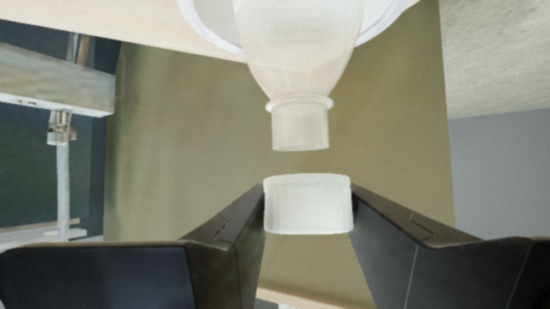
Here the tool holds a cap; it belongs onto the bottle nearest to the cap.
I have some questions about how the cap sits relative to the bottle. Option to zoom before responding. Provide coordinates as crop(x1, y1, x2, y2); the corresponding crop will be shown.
crop(220, 130, 360, 270)
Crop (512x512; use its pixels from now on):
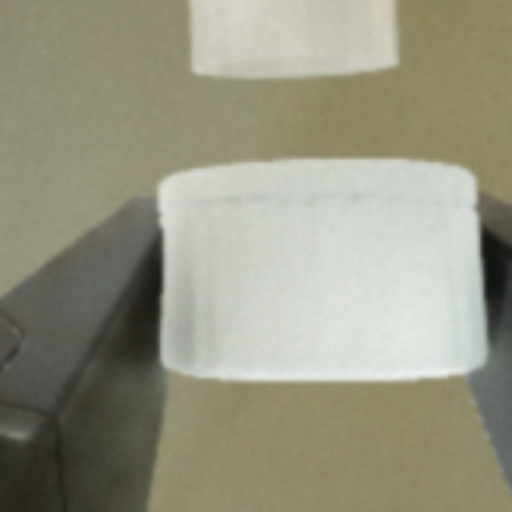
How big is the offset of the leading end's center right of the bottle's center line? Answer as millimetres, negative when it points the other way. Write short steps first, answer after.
Leading end at (314, 180), bottle at (294, 67)
Gap along the axis ≈ 13.4 mm
Pushed straight on, it lands at (310, 53)
Its miss has a component of 16.0 px right
Scale that way ≈ 8.86 px/mm
Offset = 16.0 / 8.86 = 1.8 mm
Final answer: 1.8
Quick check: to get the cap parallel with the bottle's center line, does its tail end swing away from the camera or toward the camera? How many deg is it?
Away, 8°
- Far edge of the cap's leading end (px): (313, 195)
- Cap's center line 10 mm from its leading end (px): (317, 276)
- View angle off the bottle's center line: 84°
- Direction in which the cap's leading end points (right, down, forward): [-0.01, -0.98, 0.21]
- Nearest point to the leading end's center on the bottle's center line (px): (297, 178)
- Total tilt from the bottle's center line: 8°
